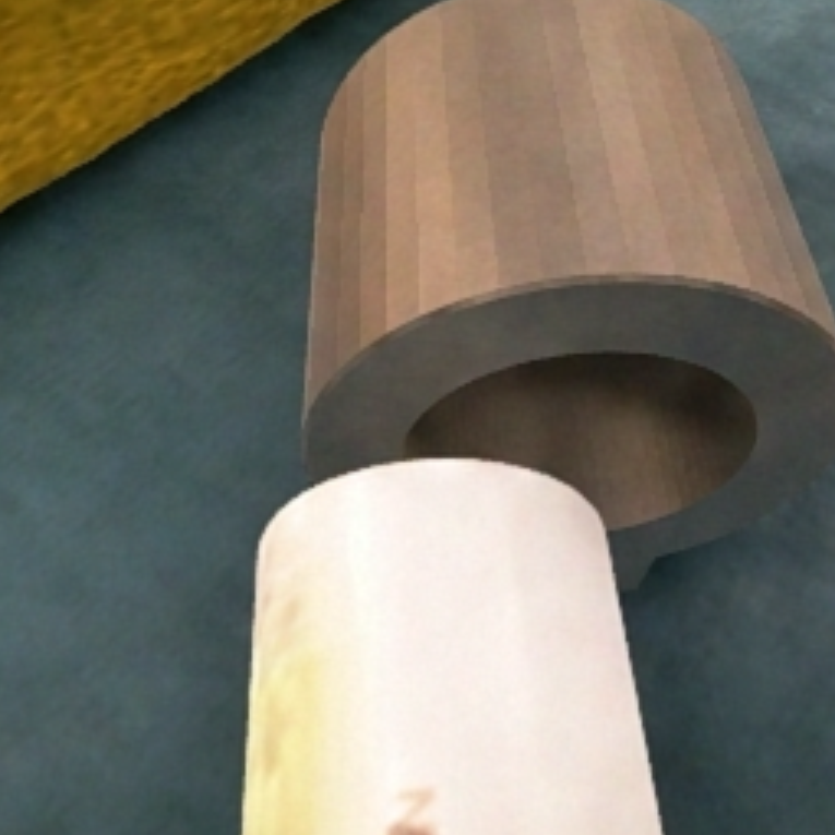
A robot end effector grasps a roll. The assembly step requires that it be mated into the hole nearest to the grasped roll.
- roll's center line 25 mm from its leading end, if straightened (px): (440, 779)
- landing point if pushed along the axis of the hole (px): (429, 455)

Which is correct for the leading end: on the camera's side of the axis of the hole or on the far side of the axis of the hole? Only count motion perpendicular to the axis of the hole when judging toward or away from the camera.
camera's side

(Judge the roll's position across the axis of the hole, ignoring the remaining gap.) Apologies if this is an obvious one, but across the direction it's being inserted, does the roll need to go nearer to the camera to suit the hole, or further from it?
further

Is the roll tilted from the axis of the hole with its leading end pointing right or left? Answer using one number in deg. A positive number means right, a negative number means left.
-1
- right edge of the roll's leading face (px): (599, 520)
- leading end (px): (432, 536)
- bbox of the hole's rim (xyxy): [400, 351, 757, 536]
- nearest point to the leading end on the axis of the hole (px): (589, 535)
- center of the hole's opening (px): (578, 455)
